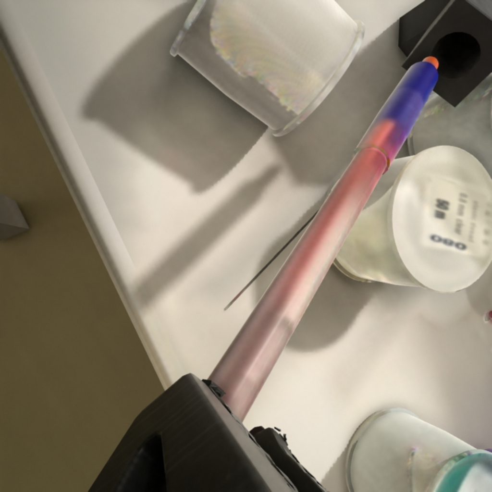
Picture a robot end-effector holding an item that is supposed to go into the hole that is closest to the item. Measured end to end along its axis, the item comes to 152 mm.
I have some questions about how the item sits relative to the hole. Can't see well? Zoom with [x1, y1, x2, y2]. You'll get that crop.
[332, 0, 492, 160]
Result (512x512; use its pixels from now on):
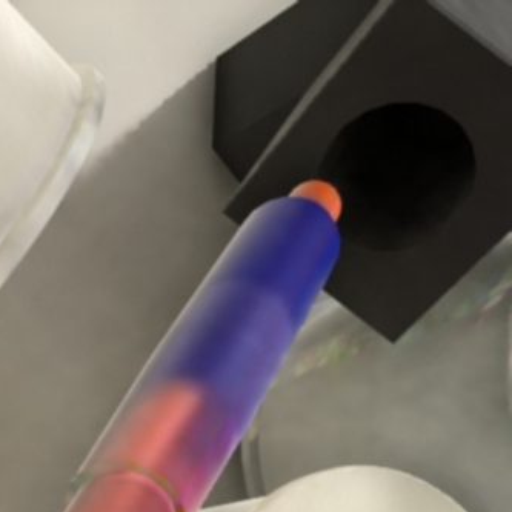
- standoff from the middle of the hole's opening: 9.2 mm
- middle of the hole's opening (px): [393, 179]
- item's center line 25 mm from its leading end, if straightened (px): [251, 306]
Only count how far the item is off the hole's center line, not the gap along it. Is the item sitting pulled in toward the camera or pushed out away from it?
Pushed out away from the camera, 1.3 mm.
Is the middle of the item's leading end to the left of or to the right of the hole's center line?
left
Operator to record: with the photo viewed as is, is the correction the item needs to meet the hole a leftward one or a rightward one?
Rightward
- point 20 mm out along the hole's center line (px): [350, 257]
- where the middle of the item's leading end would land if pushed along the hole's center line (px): [336, 168]
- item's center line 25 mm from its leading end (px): [253, 304]
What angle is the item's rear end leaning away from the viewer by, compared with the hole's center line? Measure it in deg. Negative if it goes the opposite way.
-1
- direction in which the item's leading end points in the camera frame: [0.49, -0.65, 0.58]
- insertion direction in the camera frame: [0.50, -0.65, 0.57]
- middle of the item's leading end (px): [316, 201]
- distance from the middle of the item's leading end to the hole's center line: 6.0 mm
